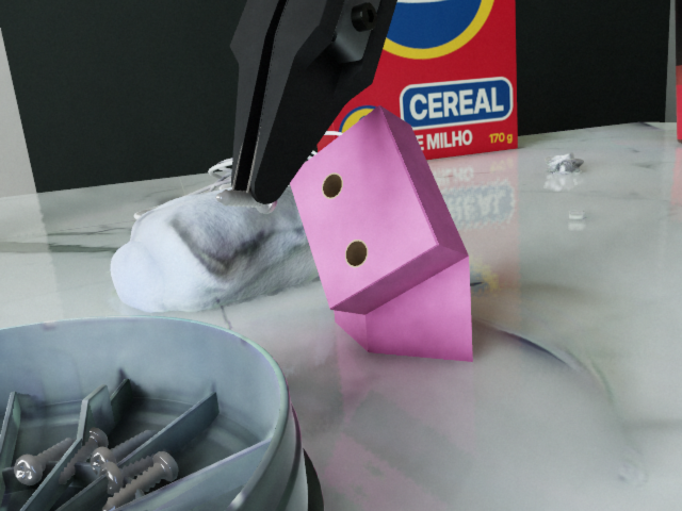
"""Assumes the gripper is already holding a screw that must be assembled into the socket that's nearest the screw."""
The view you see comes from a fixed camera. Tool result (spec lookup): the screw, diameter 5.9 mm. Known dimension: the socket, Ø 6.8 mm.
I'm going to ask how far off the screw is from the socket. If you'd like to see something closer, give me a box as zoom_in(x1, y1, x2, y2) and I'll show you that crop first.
zoom_in(210, 130, 460, 380)
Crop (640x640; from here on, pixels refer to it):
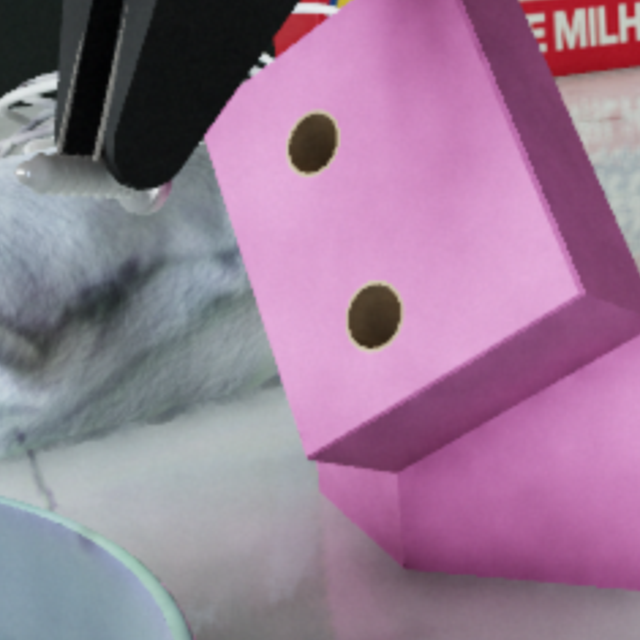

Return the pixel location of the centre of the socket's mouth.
(374, 316)

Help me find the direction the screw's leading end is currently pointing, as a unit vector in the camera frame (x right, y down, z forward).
[0.62, -0.03, 0.78]

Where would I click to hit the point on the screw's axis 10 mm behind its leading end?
(67, 175)

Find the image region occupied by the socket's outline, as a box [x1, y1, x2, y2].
[348, 284, 400, 348]

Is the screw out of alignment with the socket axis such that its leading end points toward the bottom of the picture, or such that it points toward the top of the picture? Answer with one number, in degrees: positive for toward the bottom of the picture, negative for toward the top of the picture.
-11.2

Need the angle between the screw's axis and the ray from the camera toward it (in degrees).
45.4°

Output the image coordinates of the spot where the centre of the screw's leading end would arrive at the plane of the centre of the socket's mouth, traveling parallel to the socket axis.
(385, 258)

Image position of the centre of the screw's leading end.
(154, 180)
